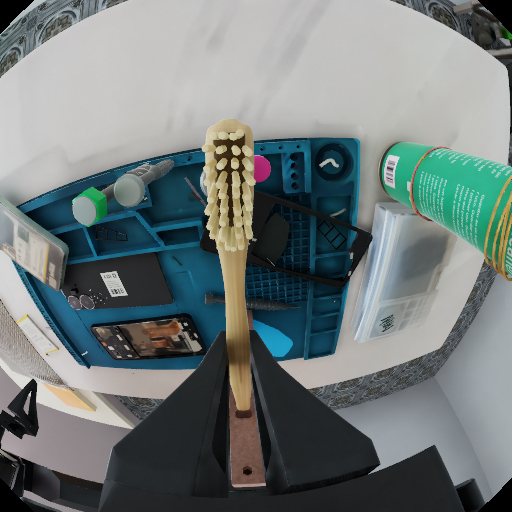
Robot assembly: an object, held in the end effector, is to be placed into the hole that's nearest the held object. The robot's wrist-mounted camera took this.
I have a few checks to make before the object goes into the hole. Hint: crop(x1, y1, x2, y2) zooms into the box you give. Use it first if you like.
crop(200, 360, 300, 460)
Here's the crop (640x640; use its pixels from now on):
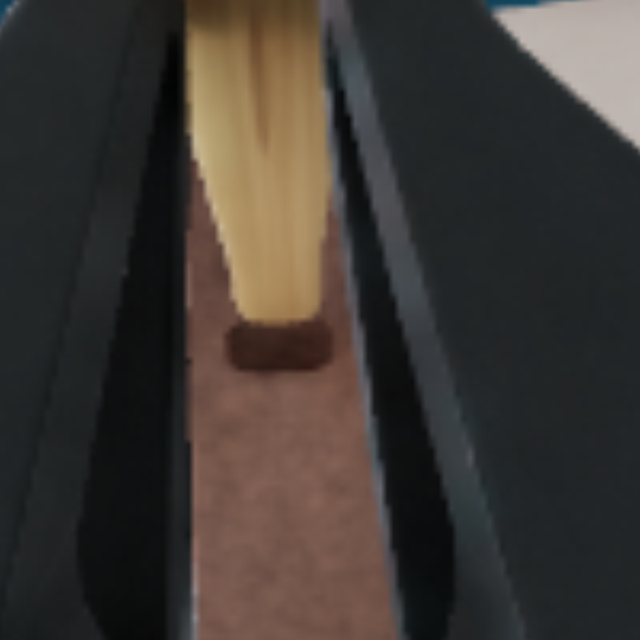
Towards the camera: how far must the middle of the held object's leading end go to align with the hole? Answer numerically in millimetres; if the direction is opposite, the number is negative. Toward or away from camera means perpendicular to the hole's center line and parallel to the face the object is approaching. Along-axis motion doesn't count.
2.9
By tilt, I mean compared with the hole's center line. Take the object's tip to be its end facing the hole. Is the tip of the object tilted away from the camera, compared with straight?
Yes
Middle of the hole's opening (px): [280, 345]
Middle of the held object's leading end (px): [279, 313]
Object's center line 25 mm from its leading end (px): [274, 252]
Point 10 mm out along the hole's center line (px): [278, 316]
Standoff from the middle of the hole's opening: 4.1 mm
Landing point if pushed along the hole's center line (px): [280, 325]
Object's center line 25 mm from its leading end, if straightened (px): [275, 228]
